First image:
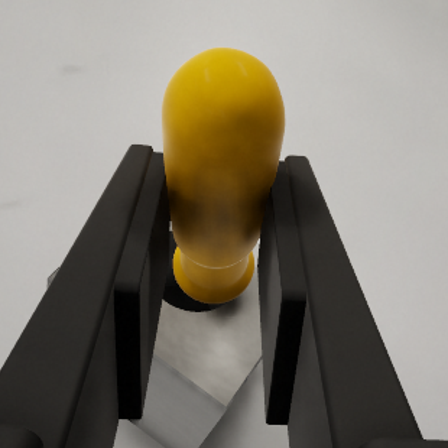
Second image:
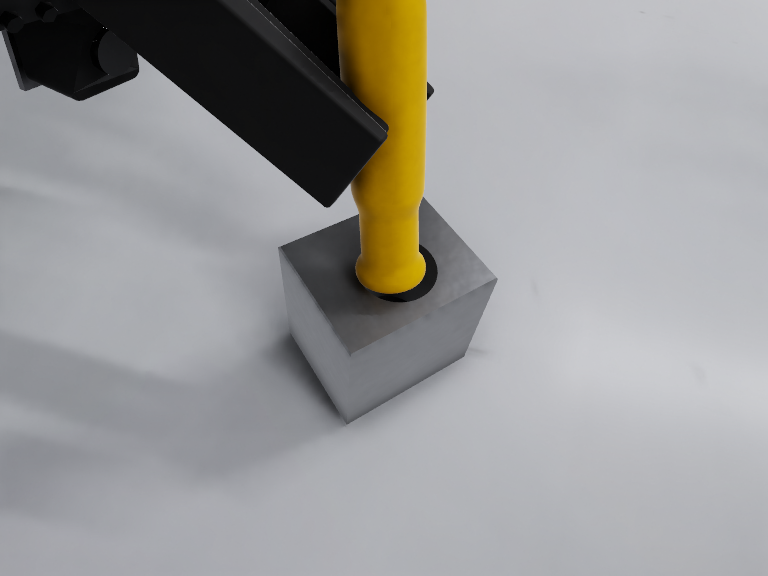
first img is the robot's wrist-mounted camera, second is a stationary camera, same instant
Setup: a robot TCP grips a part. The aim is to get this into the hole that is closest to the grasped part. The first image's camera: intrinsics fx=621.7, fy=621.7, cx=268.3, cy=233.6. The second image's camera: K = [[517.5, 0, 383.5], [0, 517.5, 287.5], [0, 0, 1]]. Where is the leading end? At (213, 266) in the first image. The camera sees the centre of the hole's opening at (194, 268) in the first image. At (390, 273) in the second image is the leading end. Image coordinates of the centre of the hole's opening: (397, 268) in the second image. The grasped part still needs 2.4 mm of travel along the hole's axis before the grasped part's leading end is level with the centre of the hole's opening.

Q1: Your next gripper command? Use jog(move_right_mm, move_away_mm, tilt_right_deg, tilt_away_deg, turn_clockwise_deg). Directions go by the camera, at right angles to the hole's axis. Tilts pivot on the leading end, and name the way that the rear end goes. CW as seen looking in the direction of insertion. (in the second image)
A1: jog(1.6, 4.0, 8, -14, 0)
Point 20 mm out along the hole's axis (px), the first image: (211, 222)
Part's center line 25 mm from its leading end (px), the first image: (216, 227)
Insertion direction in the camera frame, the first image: [-0.29, 0.53, 0.80]
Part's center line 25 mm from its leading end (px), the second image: (387, 194)
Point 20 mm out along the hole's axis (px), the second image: (404, 220)
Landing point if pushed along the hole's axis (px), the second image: (390, 278)
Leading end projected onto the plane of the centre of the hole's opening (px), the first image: (211, 271)
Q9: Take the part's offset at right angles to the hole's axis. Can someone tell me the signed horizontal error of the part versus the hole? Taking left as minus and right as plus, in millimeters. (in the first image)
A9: +4.2 mm
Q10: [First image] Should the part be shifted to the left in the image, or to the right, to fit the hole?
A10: It should be shifted to the left.
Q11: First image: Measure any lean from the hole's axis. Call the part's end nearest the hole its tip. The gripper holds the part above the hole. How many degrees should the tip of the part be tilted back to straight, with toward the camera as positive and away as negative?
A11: +14.6°
